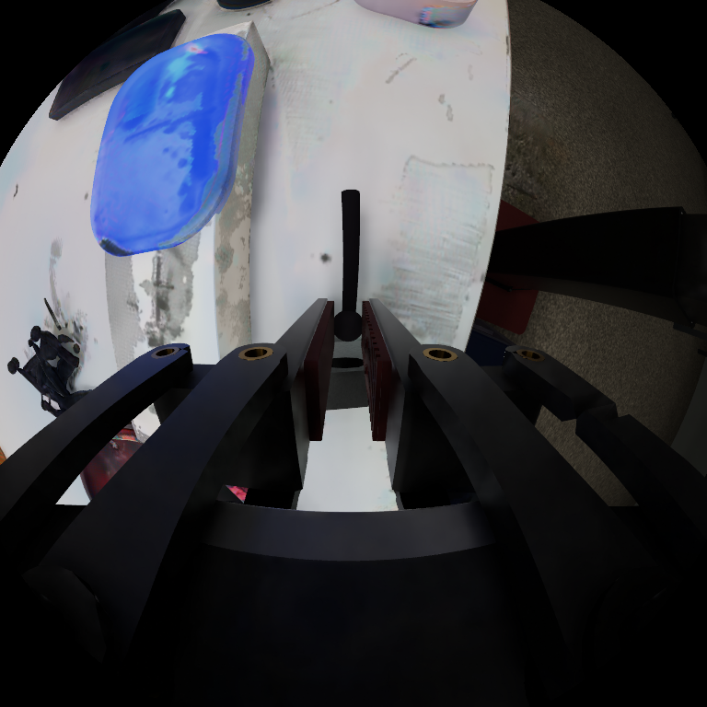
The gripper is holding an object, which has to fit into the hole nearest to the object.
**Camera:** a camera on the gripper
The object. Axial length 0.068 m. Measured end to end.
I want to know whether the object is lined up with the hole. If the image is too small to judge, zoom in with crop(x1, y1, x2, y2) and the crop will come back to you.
crop(260, 220, 430, 390)
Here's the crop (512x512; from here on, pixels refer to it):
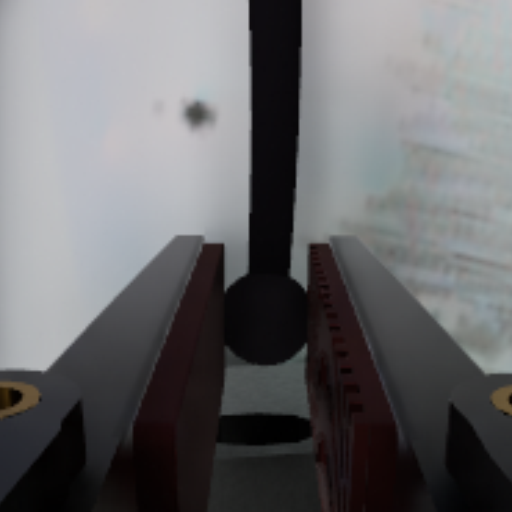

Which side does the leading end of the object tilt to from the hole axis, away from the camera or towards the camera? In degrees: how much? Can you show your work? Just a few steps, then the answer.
If it were straight, the object would be seen about 75° from end-on
It's seen about 75° from end-on
Its rear end leans 75 - 75 = 0°
Answer: 0 degrees

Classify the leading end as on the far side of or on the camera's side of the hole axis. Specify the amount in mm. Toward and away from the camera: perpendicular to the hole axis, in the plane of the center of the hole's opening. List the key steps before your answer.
Leading end at (265, 365), hole at (257, 428)
Gap along the axis ≈ 9.5 mm
Pushed straight in, it lands at (266, 425)
Its miss has a component of 3.3 px away from the camera
Scale that way ≈ 2.11 px/mm
Offset = 3.3 / 2.11 = 1.6 mm
Answer: 1.6 mm to the far side

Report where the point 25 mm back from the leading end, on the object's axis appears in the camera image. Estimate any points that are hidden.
(266, 199)

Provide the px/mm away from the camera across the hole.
2.1

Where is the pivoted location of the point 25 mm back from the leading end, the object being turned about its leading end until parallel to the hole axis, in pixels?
(263, 199)
